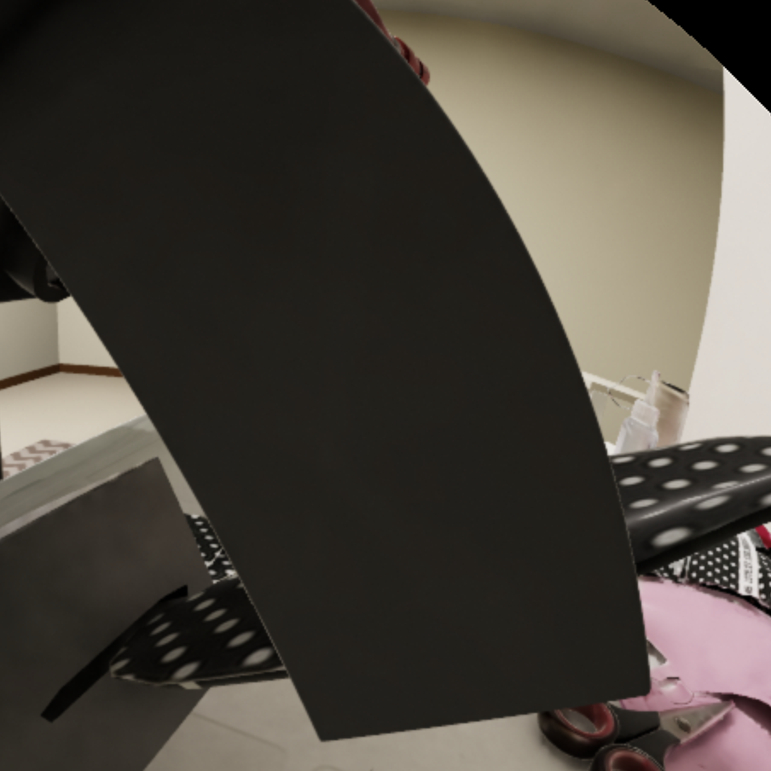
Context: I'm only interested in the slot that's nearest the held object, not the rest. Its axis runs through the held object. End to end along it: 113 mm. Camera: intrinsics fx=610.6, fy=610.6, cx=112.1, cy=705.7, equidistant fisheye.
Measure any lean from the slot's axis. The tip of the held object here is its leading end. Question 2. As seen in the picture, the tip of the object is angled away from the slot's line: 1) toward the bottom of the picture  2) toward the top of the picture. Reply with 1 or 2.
1
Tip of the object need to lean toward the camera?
Yes
